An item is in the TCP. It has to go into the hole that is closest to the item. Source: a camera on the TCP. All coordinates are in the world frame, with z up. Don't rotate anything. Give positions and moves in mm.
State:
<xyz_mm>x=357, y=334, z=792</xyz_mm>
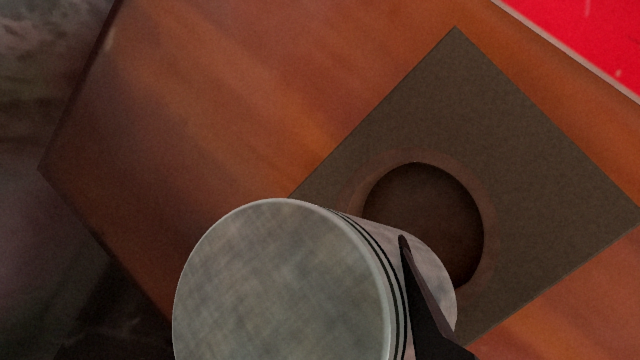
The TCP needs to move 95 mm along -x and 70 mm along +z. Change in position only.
x=-95, y=0, z=70
